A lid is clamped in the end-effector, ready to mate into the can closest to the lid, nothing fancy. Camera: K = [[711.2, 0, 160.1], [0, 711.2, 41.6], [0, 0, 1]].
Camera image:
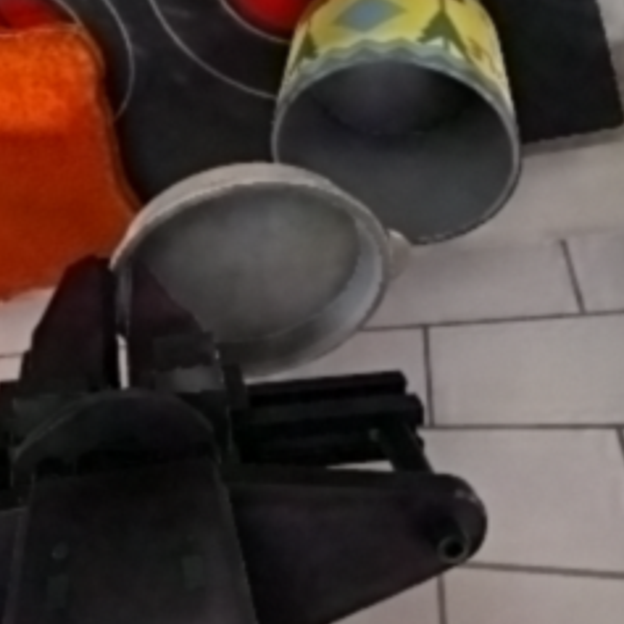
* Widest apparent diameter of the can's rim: 236 px
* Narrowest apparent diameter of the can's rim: 176 px
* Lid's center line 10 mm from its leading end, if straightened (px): (234, 290)
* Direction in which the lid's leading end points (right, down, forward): [-0.08, -0.51, 0.86]

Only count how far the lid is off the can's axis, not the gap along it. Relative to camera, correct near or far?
Near

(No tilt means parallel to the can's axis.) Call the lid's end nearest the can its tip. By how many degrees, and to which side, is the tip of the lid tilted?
21° to the left
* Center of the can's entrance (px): (388, 157)
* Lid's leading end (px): (242, 257)
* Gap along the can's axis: 37 mm
